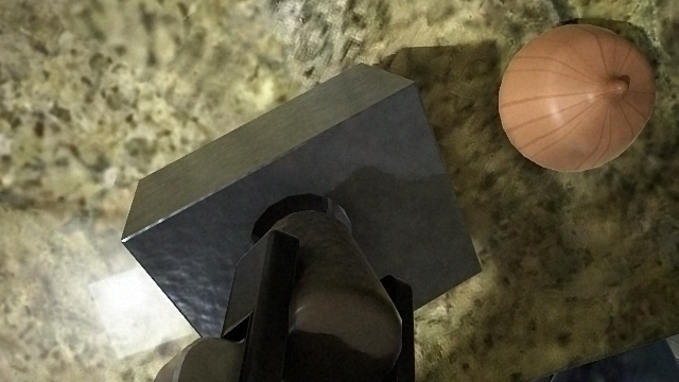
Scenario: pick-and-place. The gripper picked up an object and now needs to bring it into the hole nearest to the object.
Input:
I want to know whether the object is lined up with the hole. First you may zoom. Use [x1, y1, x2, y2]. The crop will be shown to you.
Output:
[130, 82, 430, 382]
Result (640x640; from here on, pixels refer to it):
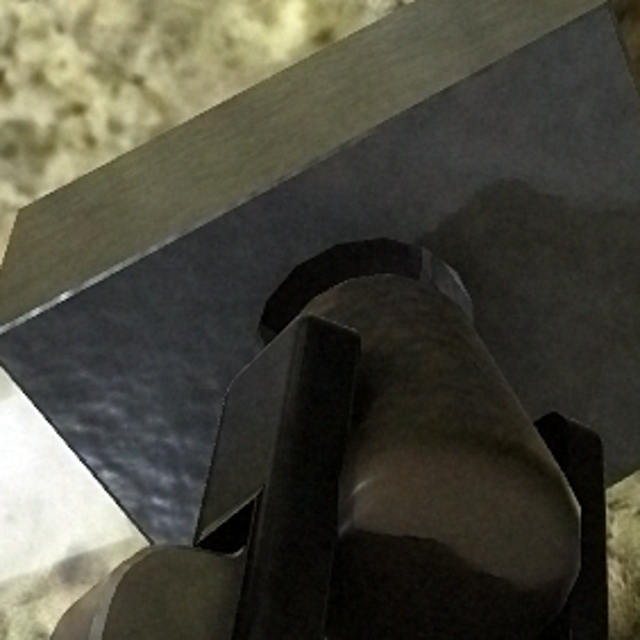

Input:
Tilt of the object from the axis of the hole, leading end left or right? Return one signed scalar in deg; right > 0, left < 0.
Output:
2

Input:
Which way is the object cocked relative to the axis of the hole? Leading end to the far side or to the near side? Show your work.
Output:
Leading end at x=374, y=358
30 mm back along its center line: x=418, y=478
If it were straight, that would be at x=430, y=483
The difference has a component of 10.3 px to the near side
At about 6.78 px/mm, that's 10.3 / 6.78 = 1.5 mm
Its tail end leans asin(1.5 / 30) = 3° that way, so its leading end points to the far side
Answer: far side

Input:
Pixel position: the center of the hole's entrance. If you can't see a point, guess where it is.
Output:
x=367, y=341

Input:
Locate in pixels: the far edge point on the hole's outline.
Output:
x=406, y=425

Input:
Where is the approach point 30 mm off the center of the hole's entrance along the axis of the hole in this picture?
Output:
x=422, y=461

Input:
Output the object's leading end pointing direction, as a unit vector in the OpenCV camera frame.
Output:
[-0.24, -0.34, 0.91]

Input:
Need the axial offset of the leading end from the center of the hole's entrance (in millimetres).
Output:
1.9 mm

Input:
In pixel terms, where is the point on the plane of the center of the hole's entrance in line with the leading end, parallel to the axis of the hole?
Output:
x=371, y=352

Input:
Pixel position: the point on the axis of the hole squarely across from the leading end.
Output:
x=370, y=348

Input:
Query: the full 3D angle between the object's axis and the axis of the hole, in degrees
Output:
4°
